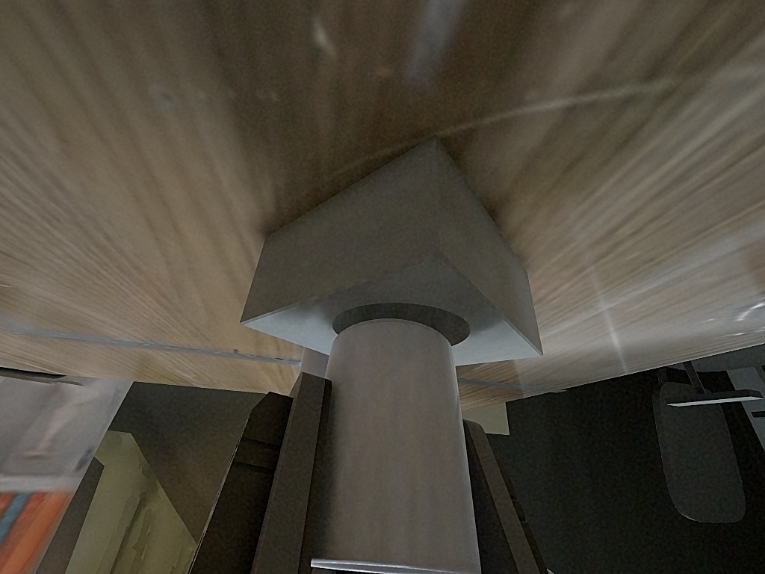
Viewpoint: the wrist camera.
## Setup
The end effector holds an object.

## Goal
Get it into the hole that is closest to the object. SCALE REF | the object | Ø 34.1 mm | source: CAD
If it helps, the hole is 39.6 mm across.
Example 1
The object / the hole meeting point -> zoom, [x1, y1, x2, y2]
[180, 114, 640, 574]
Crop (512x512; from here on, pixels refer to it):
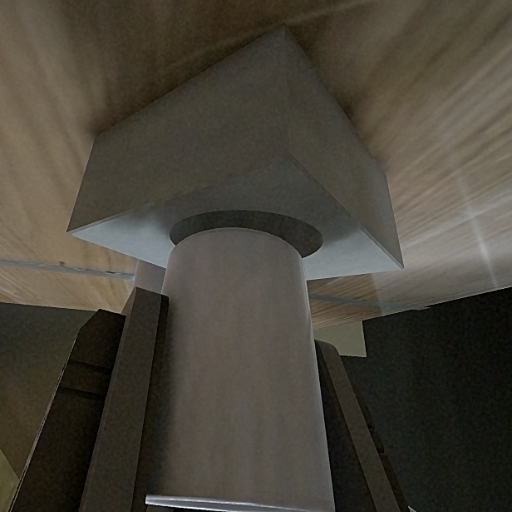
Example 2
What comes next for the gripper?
Tilt the object's rear end 16° to the far side, pivoting on its leading end. Shift the object 2.2 mm right. Then guide it straight in.
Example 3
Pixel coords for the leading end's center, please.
(235, 269)
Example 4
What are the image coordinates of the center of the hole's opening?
(244, 242)
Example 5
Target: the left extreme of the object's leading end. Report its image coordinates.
(168, 266)
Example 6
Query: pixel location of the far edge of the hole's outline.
(243, 264)
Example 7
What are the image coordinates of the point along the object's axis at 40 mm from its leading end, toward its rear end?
(227, 476)
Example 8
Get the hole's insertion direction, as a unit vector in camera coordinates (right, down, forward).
[0.06, -0.88, 0.48]
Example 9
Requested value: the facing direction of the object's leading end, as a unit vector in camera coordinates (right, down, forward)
[0.06, -0.71, 0.70]
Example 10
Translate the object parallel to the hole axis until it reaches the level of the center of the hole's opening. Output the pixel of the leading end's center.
(236, 241)
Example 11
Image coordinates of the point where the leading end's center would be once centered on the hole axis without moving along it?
(244, 270)
